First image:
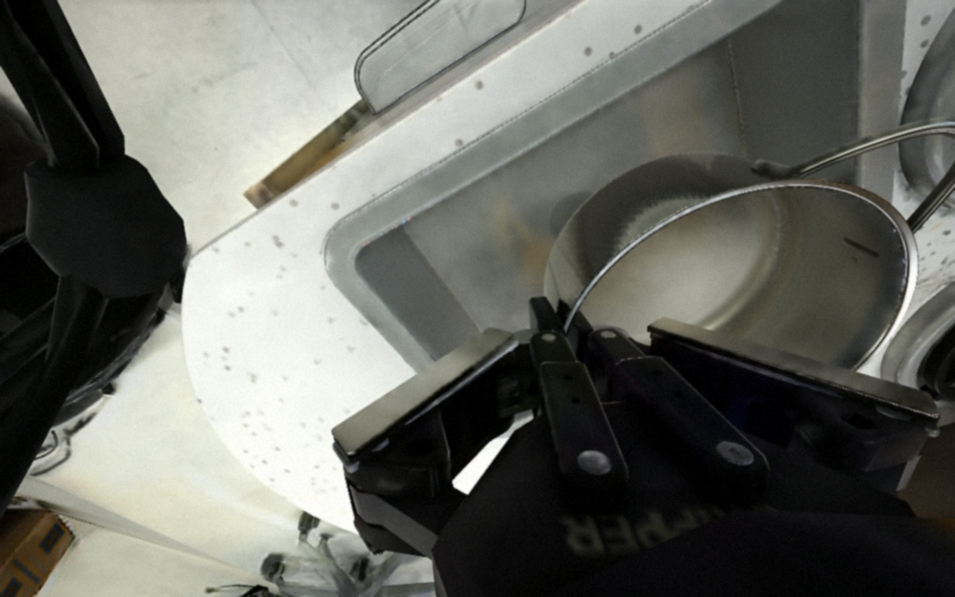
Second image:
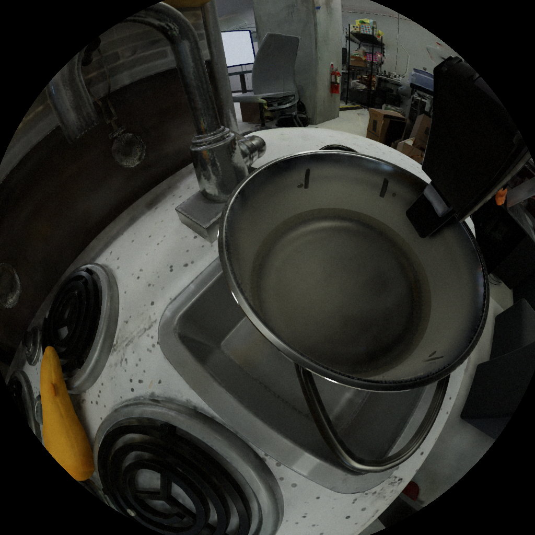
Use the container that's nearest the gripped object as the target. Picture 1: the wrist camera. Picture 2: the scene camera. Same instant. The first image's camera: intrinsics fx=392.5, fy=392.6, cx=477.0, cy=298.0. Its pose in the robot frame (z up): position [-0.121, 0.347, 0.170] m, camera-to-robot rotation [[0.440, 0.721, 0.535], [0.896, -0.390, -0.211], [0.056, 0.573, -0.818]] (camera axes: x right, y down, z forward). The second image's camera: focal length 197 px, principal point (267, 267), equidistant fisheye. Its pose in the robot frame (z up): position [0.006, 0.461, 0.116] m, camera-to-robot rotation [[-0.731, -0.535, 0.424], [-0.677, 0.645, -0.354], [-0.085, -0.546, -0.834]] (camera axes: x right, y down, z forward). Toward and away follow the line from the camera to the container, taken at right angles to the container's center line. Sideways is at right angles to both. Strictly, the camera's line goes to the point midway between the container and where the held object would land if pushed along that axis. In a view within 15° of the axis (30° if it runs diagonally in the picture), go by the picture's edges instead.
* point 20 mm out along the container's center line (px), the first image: (631, 296)
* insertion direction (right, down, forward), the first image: [-0.06, -0.57, 0.82]
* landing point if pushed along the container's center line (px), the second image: (343, 287)
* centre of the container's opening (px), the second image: (361, 272)
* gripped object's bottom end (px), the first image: (655, 267)
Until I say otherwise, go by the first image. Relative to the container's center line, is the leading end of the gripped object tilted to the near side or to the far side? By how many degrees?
1° to the far side
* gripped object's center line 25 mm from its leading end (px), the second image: (355, 265)
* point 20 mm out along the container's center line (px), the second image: (370, 255)
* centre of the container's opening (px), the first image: (616, 274)
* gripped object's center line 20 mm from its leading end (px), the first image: (673, 289)
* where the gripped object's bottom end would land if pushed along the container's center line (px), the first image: (654, 265)
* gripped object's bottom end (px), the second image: (344, 286)
